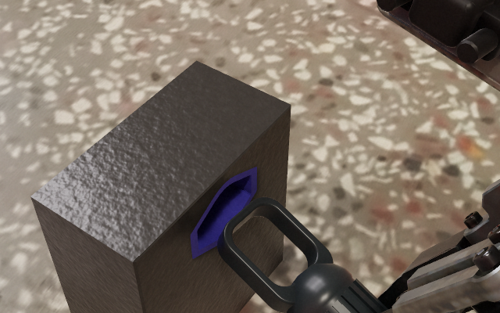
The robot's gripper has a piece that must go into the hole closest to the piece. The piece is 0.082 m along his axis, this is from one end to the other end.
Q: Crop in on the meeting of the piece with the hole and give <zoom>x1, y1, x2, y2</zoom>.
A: <zoom>140, 33, 420, 313</zoom>
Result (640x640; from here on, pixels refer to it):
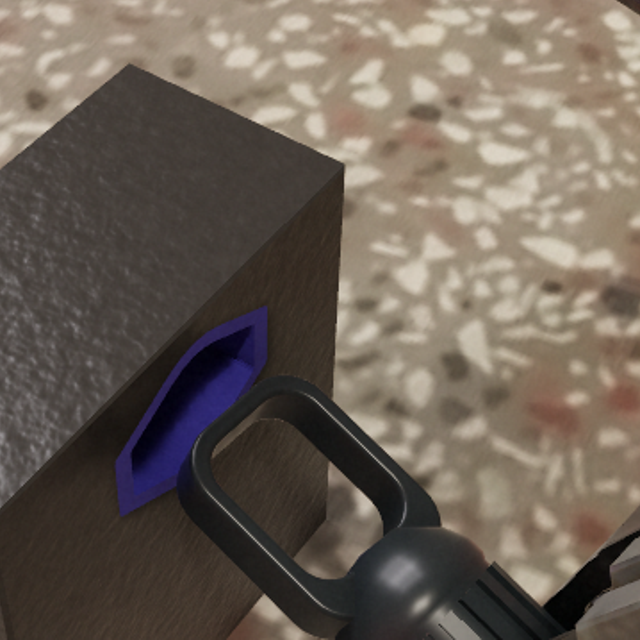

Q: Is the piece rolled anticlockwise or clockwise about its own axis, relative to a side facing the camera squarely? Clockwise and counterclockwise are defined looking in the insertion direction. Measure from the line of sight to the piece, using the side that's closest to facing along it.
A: Clockwise

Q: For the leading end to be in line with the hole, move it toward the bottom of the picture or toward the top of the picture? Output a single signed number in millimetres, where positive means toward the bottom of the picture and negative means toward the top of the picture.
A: 1

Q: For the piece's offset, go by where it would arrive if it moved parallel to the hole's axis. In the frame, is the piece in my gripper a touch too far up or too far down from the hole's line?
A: up

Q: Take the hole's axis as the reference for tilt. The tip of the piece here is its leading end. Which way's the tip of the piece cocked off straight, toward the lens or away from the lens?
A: Toward

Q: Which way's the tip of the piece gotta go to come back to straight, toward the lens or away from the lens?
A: Away

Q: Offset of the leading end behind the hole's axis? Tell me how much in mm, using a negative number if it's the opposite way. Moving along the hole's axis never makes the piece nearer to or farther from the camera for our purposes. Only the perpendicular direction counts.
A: 0

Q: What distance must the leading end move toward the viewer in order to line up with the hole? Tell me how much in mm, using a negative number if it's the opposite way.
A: 0

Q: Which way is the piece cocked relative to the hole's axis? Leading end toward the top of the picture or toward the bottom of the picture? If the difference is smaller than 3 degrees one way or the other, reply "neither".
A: Up

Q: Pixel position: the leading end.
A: [222, 419]

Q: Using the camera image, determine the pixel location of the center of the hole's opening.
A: [195, 408]

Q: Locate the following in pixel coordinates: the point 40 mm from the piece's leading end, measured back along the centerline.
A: [407, 602]

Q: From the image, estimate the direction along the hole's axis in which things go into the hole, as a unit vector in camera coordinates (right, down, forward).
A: [-0.81, -0.42, 0.40]

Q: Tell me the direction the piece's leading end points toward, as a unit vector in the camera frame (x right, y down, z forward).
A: [-0.71, -0.68, 0.19]

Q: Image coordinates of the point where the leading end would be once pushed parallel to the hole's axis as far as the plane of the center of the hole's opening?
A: [197, 405]

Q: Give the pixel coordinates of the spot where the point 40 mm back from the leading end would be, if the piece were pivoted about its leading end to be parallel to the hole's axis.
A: [441, 542]

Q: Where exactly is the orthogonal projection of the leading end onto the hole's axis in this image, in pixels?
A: [219, 422]
